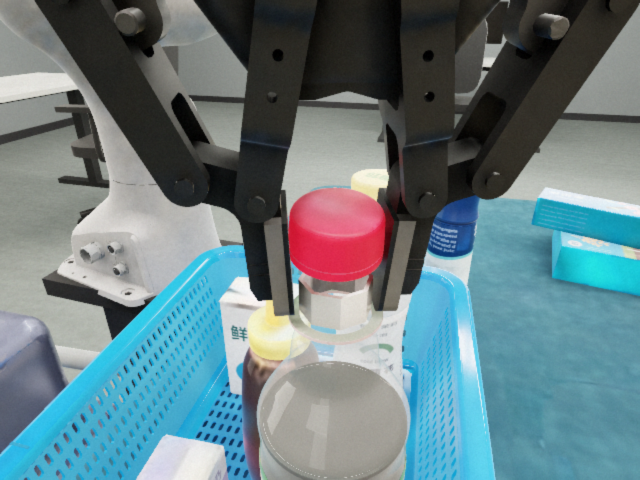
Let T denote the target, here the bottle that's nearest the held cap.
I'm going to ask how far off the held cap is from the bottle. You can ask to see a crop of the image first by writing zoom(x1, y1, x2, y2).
zoom(230, 170, 390, 330)
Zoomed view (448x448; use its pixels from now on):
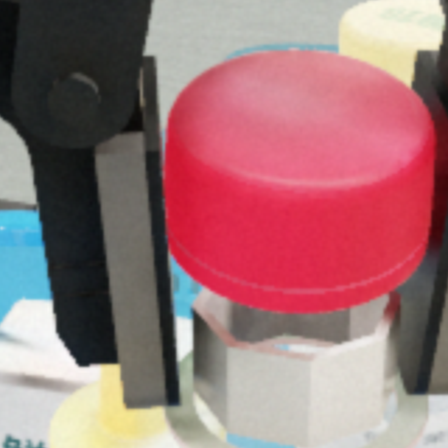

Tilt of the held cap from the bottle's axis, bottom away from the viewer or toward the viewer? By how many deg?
10.4° away

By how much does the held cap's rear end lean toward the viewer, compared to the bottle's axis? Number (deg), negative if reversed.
10.4
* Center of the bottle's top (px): [297, 300]
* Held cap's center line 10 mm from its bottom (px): [299, 154]
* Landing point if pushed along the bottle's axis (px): [293, 299]
